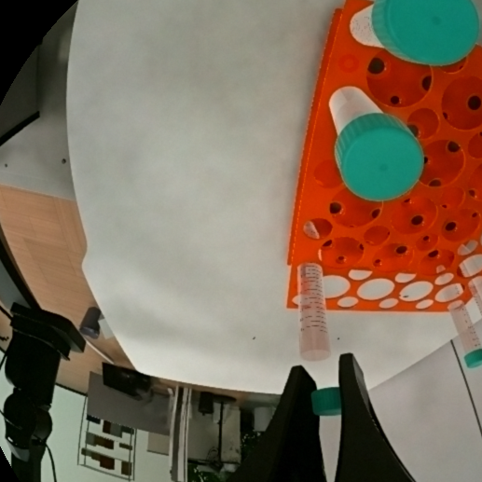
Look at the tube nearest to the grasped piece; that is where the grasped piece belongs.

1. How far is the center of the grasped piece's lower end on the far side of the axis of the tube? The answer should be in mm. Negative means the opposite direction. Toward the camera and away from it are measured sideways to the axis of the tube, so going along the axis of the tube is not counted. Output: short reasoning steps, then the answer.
Leading end at (331, 392), tube at (315, 356)
Gap along the axis ≈ 21.4 mm
Pushed straight on, it lands at (328, 354)
Its miss has a component of 0.5 px toward the camera
Scale that way ≈ 0.69 px/mm
Offset = 0.5 / 0.69 = 0.7 mm
So: -0.7
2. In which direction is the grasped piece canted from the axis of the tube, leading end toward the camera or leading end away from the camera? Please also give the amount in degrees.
away, 1°
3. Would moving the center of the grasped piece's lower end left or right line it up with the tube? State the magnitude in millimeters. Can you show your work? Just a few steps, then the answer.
Leading end at (331, 392), tube at (315, 356)
Gap along the axis ≈ 21.4 mm
Pushed straight on, it lands at (328, 354)
Its miss has a component of 12.6 px right
Scale that way ≈ 1.85 px/mm
Offset = 12.6 / 1.85 = 6.8 mm
So: left, 6.8 mm
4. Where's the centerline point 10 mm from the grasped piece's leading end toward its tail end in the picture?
(333, 411)
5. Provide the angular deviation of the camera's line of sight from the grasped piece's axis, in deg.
75°
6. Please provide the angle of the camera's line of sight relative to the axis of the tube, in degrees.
68°
